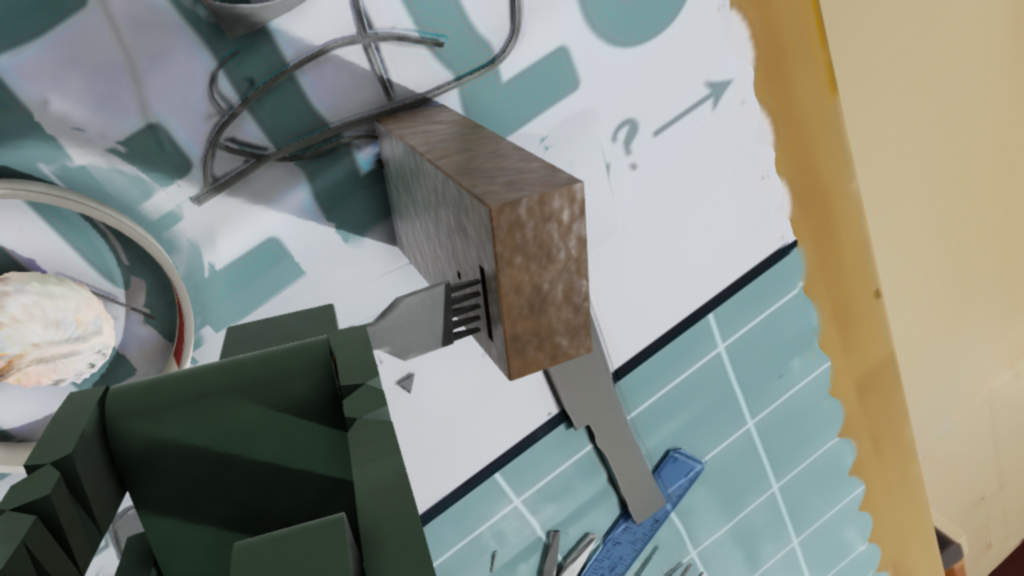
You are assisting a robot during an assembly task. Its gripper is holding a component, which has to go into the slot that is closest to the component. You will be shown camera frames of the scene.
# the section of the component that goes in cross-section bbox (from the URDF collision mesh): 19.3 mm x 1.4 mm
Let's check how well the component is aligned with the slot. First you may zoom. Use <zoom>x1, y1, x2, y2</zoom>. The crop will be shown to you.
<zoom>330, 220, 510, 400</zoom>
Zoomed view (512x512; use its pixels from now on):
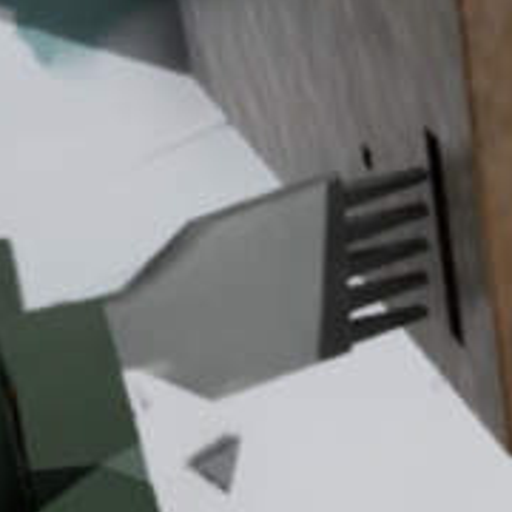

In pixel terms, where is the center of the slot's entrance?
[445, 240]

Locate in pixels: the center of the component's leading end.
[429, 241]

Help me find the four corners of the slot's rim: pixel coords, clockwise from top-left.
[423, 124], [438, 138], [465, 351], [450, 334]

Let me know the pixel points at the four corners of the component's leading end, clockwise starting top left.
[422, 164], [428, 172], [435, 314], [430, 307]

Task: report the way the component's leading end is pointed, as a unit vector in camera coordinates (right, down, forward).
[0.90, -0.27, 0.35]

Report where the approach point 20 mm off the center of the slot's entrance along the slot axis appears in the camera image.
[225, 309]

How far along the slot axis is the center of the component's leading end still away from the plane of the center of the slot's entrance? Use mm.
0.5 mm

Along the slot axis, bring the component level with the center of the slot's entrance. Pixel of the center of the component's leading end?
[434, 240]

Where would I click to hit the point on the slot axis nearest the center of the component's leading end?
[440, 241]

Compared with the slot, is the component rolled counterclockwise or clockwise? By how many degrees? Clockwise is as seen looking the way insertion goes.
clockwise, 8 degrees

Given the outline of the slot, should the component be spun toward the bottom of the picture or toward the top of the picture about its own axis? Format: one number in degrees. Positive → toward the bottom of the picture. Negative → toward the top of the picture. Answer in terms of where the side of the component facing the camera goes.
-8

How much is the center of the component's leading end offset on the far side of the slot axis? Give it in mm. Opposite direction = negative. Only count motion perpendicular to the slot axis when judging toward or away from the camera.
3.1

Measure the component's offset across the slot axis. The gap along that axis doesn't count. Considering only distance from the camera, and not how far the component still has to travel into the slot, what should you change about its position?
Move it closer to the camera
